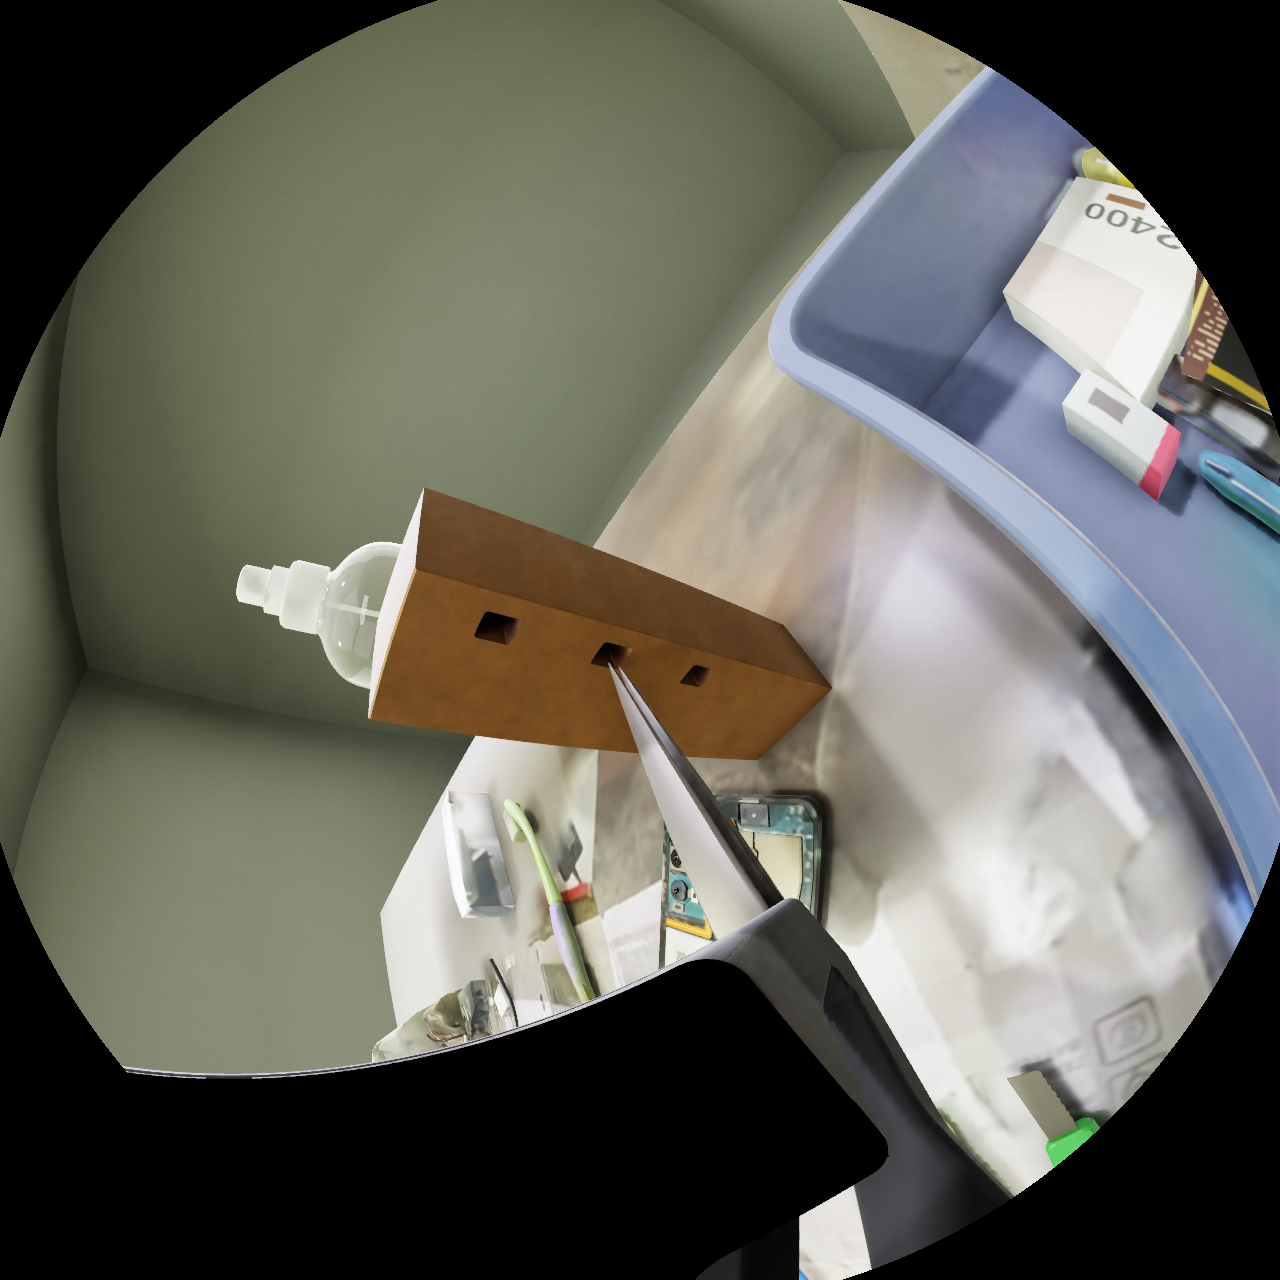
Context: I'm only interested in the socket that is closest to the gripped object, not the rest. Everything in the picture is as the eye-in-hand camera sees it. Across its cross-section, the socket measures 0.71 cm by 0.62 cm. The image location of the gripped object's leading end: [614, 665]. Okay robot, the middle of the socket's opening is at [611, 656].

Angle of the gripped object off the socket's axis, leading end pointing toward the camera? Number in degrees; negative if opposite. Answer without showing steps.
-1.3

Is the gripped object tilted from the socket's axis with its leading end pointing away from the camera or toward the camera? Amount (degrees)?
away, 1.3°

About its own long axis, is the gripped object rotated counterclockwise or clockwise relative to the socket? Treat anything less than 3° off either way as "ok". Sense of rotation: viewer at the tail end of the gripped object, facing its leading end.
clockwise

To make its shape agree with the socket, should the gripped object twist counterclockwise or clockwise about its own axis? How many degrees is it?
counterclockwise, 9.7°

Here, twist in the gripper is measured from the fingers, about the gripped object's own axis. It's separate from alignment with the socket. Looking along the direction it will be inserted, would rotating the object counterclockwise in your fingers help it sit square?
No

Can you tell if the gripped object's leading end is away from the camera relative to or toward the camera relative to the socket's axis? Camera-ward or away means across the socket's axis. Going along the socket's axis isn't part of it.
away

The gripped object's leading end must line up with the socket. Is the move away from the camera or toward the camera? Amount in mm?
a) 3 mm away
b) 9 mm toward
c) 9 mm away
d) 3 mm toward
d

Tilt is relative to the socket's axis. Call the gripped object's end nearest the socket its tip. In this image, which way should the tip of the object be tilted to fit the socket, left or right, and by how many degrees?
Right, 3.2 degrees

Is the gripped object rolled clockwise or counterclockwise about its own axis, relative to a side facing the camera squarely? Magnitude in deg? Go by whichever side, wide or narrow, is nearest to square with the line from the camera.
counterclockwise, 29.7°
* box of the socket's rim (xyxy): [589, 641, 633, 669]
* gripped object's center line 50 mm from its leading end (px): [733, 888]
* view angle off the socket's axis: 48.3°
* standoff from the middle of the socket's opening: 0 mm
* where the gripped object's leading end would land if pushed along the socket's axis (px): [614, 664]
